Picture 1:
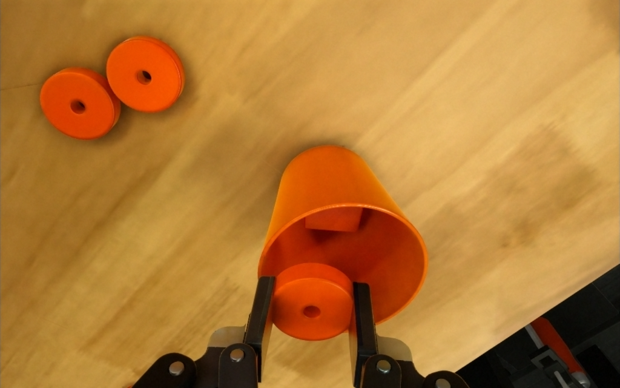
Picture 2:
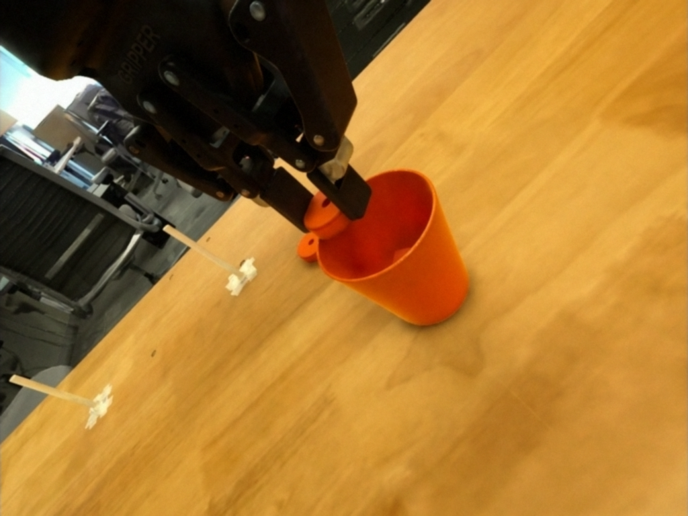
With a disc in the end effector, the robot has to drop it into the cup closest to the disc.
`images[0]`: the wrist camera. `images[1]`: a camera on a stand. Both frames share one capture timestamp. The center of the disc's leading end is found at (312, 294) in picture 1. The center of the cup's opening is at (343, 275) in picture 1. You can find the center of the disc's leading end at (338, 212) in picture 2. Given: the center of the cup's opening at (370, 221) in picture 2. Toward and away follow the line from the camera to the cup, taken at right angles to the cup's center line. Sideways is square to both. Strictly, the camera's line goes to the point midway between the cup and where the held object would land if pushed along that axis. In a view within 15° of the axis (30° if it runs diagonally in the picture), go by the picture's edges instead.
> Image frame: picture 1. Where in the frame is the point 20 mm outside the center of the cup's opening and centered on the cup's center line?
(349, 308)

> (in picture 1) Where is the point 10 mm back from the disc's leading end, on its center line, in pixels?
(312, 312)

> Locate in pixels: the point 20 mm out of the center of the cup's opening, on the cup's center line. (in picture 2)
(351, 199)

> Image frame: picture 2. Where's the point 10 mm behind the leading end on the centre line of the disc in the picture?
(326, 202)

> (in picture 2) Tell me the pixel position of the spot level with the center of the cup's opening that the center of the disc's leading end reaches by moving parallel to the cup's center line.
(349, 224)

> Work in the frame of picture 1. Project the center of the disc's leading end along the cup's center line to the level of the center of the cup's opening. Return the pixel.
(310, 275)

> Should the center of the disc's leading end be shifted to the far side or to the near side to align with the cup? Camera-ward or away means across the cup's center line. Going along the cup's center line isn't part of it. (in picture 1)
far side

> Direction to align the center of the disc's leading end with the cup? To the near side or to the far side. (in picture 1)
far side

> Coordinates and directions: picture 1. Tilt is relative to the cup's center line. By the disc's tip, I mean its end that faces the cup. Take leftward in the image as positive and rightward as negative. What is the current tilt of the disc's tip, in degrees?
-6°

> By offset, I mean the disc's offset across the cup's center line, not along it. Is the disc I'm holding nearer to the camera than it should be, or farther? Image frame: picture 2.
It's farther than it should be.

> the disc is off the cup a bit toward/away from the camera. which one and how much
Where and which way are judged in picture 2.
away, 11.0 mm

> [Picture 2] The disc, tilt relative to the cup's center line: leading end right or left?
right

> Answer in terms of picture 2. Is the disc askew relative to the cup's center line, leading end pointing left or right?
right
